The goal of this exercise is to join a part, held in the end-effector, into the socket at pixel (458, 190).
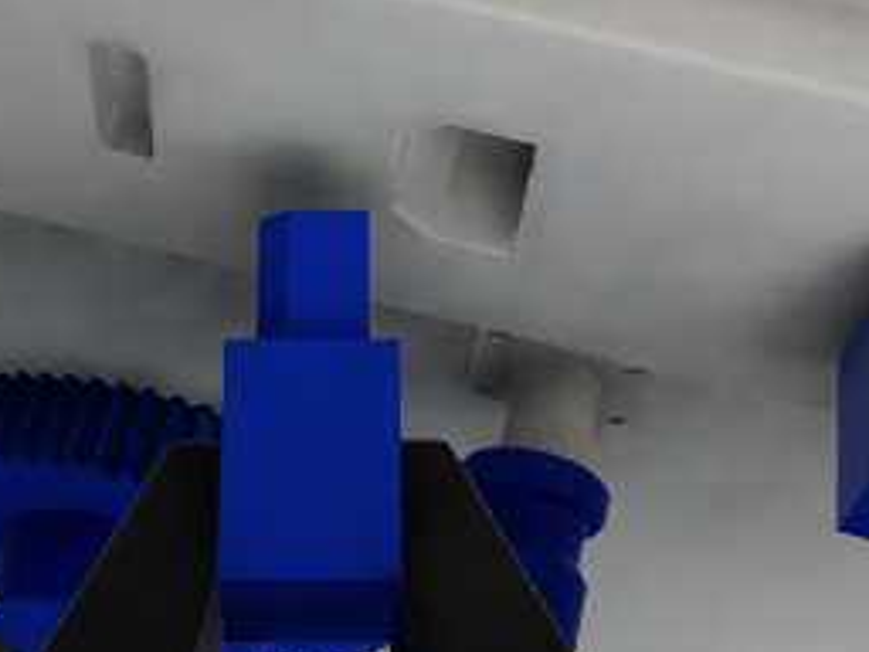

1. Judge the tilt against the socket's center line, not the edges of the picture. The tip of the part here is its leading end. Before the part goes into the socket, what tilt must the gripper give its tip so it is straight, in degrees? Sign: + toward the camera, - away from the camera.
-4.5°
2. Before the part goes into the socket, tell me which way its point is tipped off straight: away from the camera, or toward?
Toward
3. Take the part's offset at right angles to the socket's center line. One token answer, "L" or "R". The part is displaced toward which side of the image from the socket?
L
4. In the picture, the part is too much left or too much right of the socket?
Too much left
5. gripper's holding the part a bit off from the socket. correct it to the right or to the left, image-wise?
to the right
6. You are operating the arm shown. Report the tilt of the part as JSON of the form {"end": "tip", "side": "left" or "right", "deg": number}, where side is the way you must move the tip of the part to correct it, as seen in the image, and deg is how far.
{"end": "tip", "side": "right", "deg": 14.4}
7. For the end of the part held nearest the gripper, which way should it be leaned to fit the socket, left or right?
left
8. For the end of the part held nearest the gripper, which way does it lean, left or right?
right
